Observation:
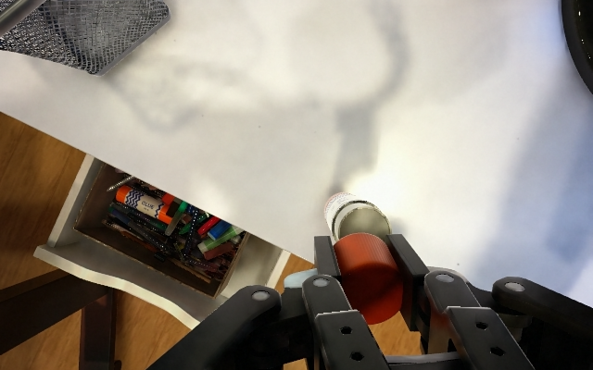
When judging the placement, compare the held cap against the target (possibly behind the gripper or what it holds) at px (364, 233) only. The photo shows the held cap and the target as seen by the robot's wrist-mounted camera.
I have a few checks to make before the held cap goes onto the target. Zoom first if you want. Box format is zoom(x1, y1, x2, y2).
zoom(260, 160, 450, 350)
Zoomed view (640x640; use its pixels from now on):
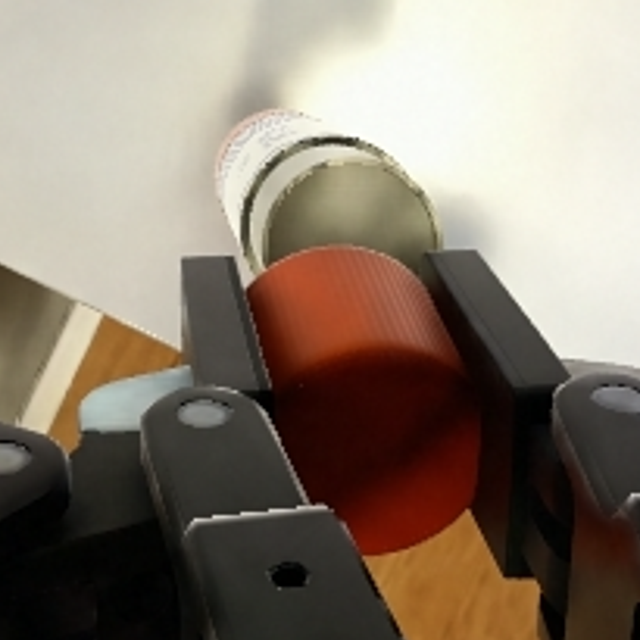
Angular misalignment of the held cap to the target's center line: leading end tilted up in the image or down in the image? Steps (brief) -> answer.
Leading end at [330, 343]
20 mm back along its center line: [364, 436]
If it were straight, that would be at [355, 384]
The difference has a component of 54.2 px down in the image
At about 9.04 px/mm, that's 54.2 / 9.04 = 6.0 mm
Its back end leans asin(6.0 / 20) = 17° that way, so its leading end points up in the image
=> Up
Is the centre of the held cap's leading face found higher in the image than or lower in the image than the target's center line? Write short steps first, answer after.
Leading end at [330, 343], target at [352, 247]
Gap along the axis ≈ 6.7 mm
Pushed straight on, it lands at [323, 331]
Its miss has a component of 83.7 px down in the image
Scale that way ≈ 7.69 px/mm
Offset = 83.7 / 7.69 = 10.9 mm
=> Lower
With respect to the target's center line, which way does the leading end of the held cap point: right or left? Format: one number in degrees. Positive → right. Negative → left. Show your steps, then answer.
Leading end at [330, 343]
20 mm back along its center line: [364, 436]
If it were straight, that would be at [355, 384]
The difference has a component of 10.4 px right
At about 9.15 px/mm, that's 10.4 / 9.15 = 1.1 mm
Its back end leans asin(1.1 / 20) = 3° that way, so its leading end points left
=> -3
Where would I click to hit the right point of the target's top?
[444, 248]
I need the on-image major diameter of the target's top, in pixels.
183
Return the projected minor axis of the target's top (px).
178
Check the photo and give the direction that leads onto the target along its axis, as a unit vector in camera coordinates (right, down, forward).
[0.02, -0.03, 1.00]
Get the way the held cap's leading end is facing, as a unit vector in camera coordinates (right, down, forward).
[-0.03, -0.33, 0.94]
